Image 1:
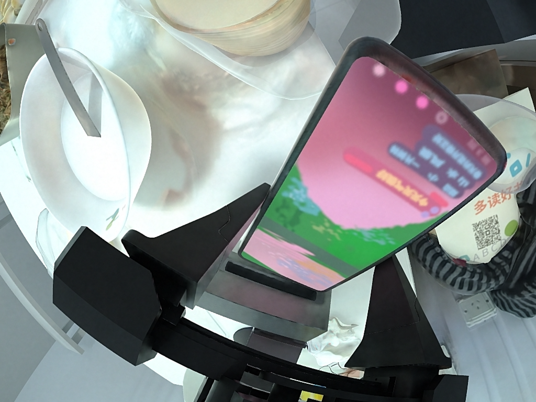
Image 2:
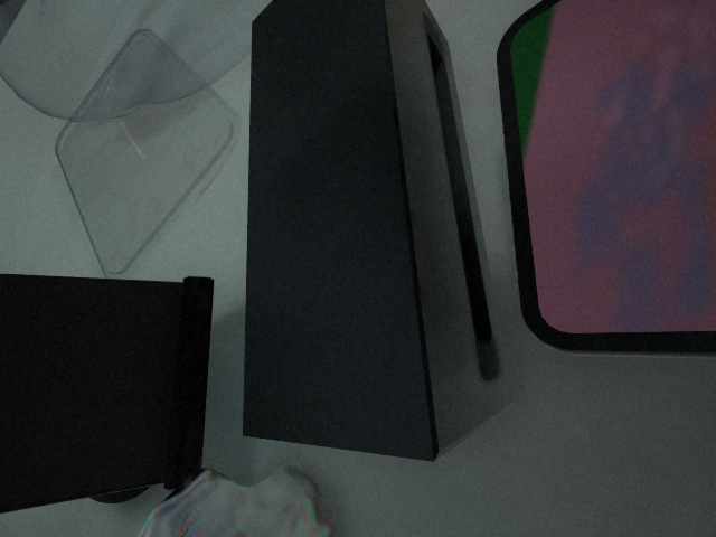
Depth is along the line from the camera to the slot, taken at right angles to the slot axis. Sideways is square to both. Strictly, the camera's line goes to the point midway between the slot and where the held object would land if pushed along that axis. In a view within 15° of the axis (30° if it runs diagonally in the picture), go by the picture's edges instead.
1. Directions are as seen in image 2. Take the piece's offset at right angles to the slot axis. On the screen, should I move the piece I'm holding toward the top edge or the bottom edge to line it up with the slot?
top
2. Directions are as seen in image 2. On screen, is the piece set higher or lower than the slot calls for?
lower
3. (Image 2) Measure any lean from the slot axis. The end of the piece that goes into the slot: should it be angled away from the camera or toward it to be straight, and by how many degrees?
Toward the camera, 9°
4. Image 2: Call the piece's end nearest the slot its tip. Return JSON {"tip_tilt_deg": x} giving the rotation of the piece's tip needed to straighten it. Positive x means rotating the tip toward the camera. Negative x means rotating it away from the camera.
{"tip_tilt_deg": 9}
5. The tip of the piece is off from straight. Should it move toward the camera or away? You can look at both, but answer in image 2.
toward
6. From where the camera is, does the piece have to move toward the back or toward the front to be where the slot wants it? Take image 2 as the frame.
front
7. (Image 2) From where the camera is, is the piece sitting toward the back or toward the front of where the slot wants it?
back
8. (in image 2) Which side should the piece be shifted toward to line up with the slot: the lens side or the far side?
the lens side
